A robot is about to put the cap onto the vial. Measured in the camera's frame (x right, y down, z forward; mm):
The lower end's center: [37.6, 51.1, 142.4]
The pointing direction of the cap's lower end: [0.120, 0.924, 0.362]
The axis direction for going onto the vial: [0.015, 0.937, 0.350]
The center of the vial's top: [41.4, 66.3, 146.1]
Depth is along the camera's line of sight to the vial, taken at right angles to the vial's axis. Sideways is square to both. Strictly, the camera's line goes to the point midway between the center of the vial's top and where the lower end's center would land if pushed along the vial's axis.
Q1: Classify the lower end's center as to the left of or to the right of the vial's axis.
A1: left
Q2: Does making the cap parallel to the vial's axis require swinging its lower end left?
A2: yes
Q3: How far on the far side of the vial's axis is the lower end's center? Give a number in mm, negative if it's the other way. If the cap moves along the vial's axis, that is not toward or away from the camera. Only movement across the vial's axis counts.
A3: 0.6
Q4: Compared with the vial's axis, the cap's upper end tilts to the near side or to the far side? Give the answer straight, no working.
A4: near side
